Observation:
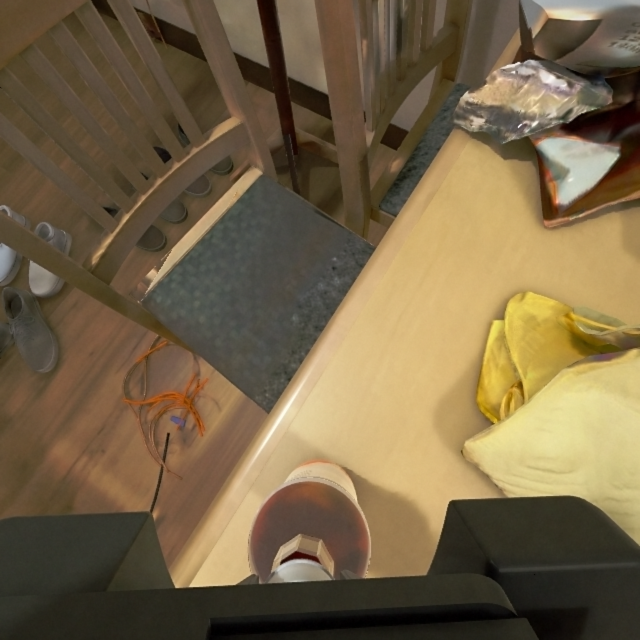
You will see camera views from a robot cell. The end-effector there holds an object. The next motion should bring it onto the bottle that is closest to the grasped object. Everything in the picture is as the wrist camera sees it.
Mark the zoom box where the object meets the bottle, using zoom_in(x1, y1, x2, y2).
zoom_in(180, 460, 360, 640)
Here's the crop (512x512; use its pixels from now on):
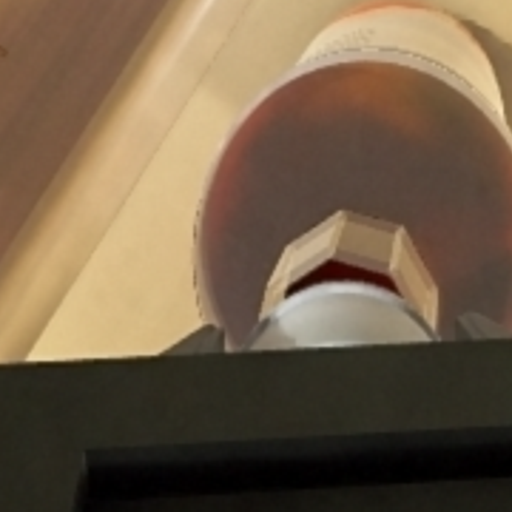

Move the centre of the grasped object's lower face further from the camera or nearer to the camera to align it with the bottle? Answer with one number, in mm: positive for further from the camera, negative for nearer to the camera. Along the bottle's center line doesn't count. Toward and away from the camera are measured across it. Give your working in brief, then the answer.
Leading end at [341, 419], bottle at [340, 351]
Gap along the axis ≈ 3.6 mm
Pushed straight on, it lands at [343, 407]
Its miss has a component of 52.1 px further from the camera
Scale that way ≈ 8.51 px/mm
Offset = 52.1 / 8.51 = 6.1 mm
Answer: -6.1
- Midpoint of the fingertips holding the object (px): [332, 352]
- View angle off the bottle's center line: 19°
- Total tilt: 6°
